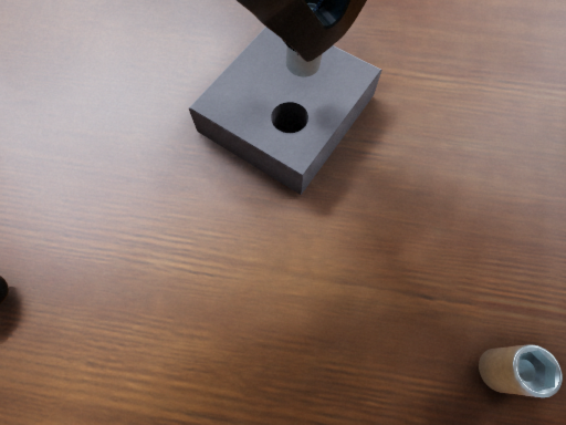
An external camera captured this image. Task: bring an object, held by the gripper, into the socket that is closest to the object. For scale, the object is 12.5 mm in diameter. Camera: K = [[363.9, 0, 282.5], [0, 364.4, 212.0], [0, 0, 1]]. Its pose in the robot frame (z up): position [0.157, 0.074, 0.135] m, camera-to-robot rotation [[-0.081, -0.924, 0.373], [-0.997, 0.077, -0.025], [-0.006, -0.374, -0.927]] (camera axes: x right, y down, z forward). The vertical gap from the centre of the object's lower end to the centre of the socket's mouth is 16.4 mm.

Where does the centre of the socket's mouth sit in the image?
(289, 117)
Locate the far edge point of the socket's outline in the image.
(290, 101)
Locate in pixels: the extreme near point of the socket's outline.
(288, 133)
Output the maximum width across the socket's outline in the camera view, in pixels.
37
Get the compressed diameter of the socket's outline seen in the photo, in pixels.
31
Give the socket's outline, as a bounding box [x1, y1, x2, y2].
[271, 102, 308, 133]
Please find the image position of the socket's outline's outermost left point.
(270, 116)
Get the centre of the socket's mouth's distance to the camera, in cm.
14.8 cm
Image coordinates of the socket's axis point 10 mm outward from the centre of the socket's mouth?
(290, 100)
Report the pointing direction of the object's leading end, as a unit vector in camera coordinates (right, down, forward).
[-0.05, 0.33, 0.94]
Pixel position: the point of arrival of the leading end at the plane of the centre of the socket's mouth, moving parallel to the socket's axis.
(301, 94)
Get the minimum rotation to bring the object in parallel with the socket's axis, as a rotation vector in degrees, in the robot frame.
[-3, 3, 0]
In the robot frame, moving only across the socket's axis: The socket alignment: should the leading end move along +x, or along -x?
-x
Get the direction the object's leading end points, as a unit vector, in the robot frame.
[0.05, 0.05, -1.00]
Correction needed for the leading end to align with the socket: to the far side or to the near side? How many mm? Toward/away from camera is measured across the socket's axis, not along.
11 mm to the near side
